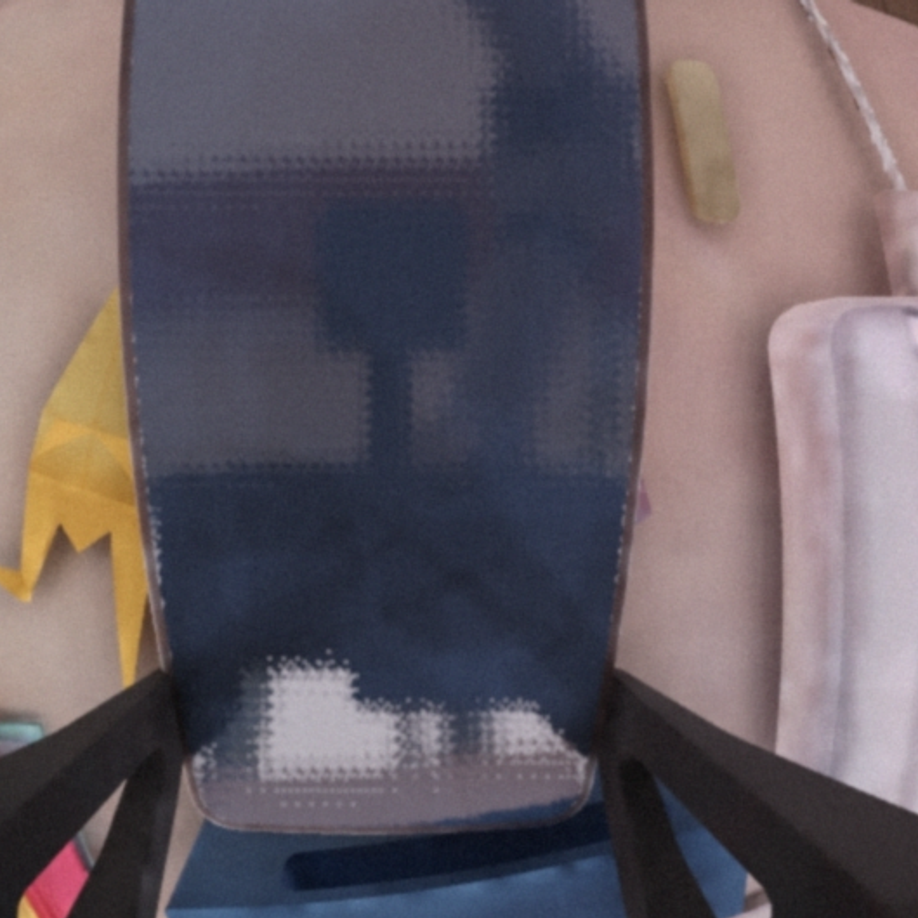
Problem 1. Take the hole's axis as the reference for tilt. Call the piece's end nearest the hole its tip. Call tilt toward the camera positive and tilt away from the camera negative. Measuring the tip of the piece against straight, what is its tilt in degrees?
-10°

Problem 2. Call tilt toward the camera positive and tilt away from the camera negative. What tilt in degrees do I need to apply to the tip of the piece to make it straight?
+10°

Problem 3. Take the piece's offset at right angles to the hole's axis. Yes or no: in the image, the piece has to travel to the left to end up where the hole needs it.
No

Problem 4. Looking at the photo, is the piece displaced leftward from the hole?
Yes

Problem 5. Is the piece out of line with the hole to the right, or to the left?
left

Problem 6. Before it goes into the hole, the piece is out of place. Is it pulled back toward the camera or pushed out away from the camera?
Pushed out

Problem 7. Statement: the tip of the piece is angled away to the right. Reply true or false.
false
